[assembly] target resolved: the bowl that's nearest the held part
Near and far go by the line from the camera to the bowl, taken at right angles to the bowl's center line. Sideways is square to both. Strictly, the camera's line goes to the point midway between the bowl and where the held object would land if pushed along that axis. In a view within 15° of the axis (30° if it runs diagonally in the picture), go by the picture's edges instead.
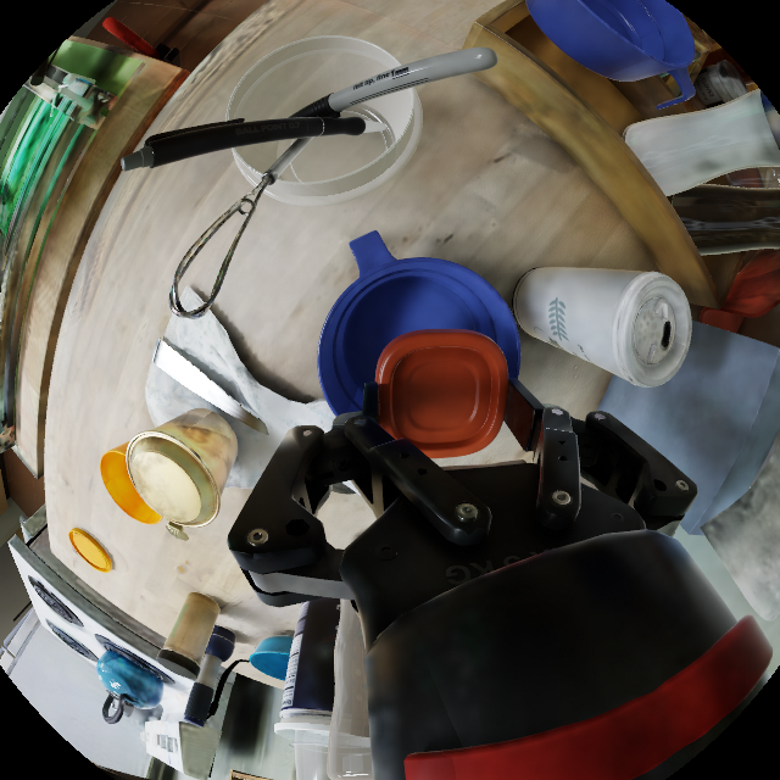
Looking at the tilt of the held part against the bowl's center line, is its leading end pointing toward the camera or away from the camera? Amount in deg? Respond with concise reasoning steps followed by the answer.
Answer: Leading end at (441, 394)
10 mm back along its center line: (445, 401)
If it were straight, that would be at (445, 401)
The difference has a component of 0.1 px toward the camera
At about 1.89 px/mm, that's 0.1 / 1.89 = 0.1 mm
Its tail end leans asin(0.1 / 10) = 1° that way, so its leading end points away from the camera
Final answer: Away, 1 degree
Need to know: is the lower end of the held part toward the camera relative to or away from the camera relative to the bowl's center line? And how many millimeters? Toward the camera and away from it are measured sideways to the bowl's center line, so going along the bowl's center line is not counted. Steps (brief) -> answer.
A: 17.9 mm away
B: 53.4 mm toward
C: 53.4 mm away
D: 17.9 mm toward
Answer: Leading end at (441, 394), bowl at (422, 365)
Gap along the axis ≈ 2.0 mm
Pushed straight in, it lands at (441, 393)
Its miss has a component of 33.3 px away from the camera
Scale that way ≈ 1.86 px/mm
Offset = 33.3 / 1.86 = 17.9 mm
Final answer: A
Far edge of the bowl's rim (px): (462, 443)
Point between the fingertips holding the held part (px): (439, 392)
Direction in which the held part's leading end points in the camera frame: [-0.04, -0.33, 0.94]
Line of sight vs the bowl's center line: 17 degrees
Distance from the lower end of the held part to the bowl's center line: 17.9 mm
